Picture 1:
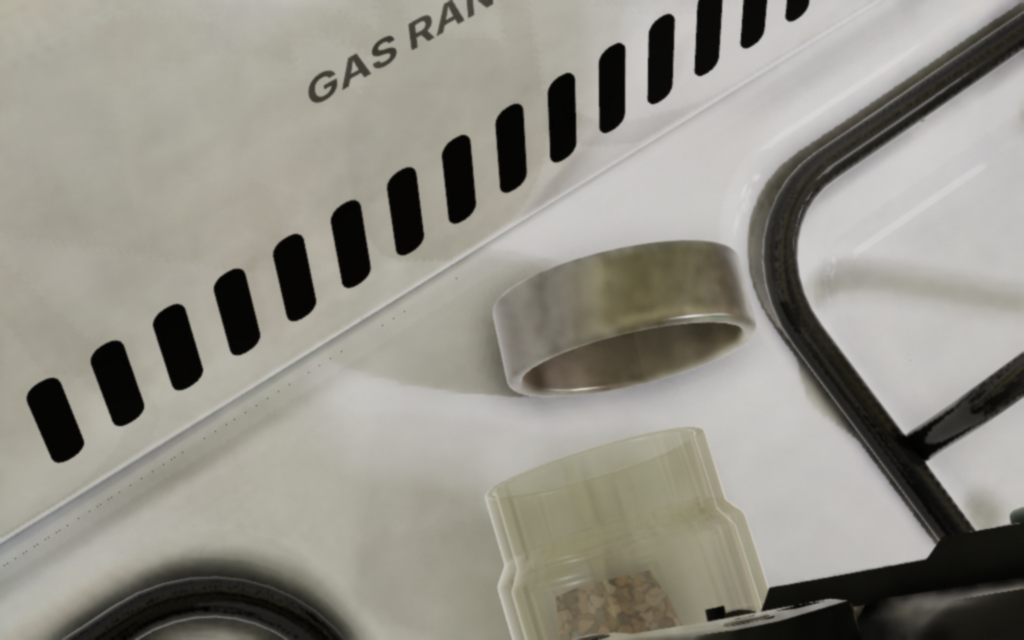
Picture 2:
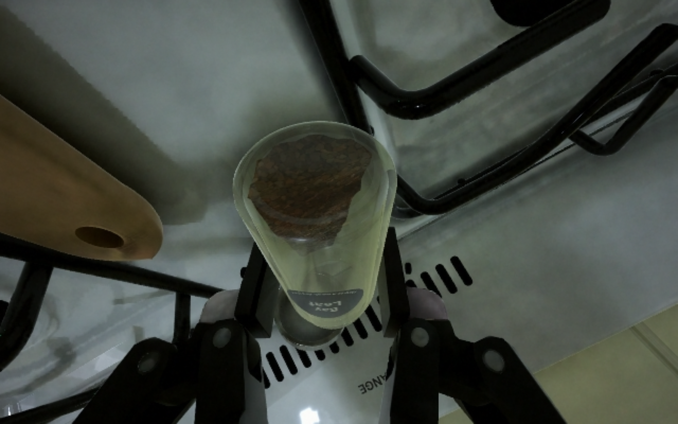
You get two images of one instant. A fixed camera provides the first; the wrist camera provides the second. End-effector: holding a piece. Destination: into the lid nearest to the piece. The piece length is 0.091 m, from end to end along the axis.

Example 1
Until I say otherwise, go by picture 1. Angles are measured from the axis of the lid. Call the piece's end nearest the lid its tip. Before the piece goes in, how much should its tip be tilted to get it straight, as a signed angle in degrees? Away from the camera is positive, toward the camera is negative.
+3°
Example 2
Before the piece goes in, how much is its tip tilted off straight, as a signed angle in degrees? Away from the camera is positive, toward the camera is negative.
-3°
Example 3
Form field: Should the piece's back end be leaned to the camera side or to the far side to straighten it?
The back end should be leaned 3° to the camera side.
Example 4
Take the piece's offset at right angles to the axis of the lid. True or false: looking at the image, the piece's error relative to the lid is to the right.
False
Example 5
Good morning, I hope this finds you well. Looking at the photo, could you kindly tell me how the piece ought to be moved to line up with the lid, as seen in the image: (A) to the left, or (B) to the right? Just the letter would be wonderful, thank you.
B
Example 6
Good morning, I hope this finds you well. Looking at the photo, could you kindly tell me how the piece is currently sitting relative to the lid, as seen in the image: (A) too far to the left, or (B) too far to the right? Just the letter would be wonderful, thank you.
A
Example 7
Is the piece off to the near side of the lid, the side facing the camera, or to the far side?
near
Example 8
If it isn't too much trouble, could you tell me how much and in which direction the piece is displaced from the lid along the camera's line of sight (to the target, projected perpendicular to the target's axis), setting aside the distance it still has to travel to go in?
6 mm toward the camera
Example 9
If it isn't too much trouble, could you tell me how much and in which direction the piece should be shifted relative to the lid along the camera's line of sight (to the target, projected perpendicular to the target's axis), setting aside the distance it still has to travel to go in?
6 mm away from the camera
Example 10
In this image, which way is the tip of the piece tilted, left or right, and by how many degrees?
Left, 4 degrees
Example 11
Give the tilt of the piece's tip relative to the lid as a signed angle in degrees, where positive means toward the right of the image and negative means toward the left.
-4°
